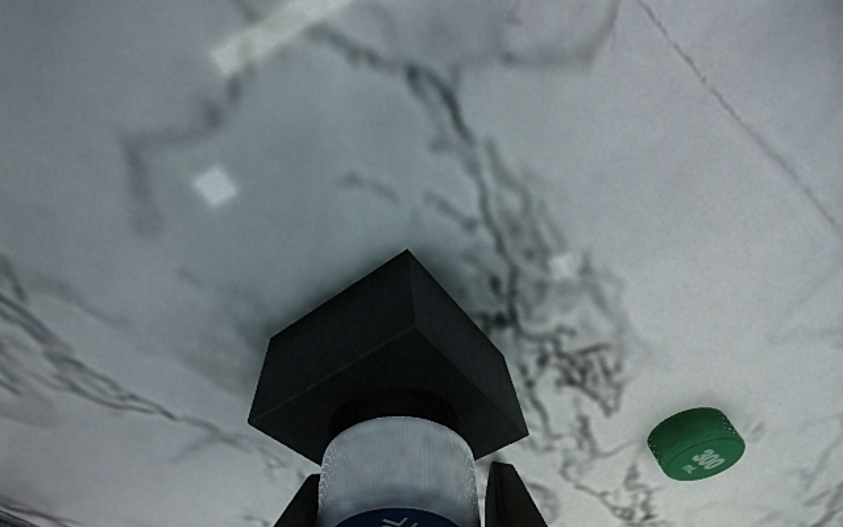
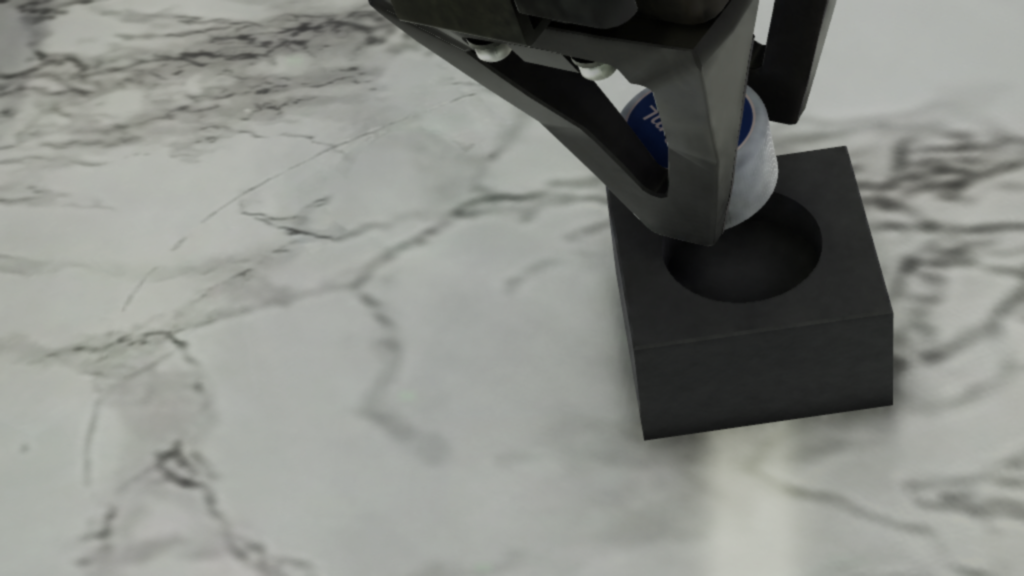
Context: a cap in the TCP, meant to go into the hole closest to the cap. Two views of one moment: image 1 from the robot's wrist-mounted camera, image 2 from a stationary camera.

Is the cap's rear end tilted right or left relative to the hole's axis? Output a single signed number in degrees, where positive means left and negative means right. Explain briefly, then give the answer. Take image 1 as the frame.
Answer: Leading end at (398, 466)
10 mm back along its center line: (397, 516)
If it were straight, that would be at (401, 517)
The difference has a component of 3.5 px left
At about 5.46 px/mm, that's 3.5 / 5.46 = 0.6 mm
Its rear end leans asin(0.6 / 10) = 3° that way, so its leading end points right
Answer: +3
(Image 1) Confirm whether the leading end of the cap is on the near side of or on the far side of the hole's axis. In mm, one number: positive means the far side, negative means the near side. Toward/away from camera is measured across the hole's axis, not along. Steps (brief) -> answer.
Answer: Image 1: leading end at (398, 466), hole at (394, 430)
Image 2: leading end at (700, 178), hole at (741, 244)
Let g be the gap along the axis, d the offset away from image 1's camera, and s the offset to the right in image 1
s ≈ 0.6 mm
In image 1 it looks 6.8 mm out along the axis: 0.83 g + 0.56 d = 6.8
In image 2 it looks -7.2 mm across the axis (right is positive): 0.87 d + 0.49 s = -7.2
Solving: g = 14.0 mm, d = -8.6 mm
Answer: -8.6
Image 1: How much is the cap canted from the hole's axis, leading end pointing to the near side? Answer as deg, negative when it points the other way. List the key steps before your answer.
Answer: Leading end at (398, 466)
10 mm back along its center line: (397, 516)
If it were straight, that would be at (401, 517)
The difference has a component of 1.7 px to the near side
At about 2.66 px/mm, that's 1.7 / 2.66 = 0.6 mm
Its rear end leans asin(0.6 / 10) = 3° that way, so its leading end points to the far side
Answer: -3
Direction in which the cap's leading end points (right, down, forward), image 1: [-0.02, -0.52, 0.86]
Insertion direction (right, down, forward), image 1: [-0.09, -0.57, 0.82]
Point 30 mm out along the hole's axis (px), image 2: (734, 133)
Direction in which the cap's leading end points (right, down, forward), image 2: [0.20, 0.66, 0.73]
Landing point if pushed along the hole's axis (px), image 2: (704, 229)
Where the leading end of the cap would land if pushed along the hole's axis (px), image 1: (396, 407)
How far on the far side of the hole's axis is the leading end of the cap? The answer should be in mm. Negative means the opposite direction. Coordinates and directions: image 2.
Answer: +4.8
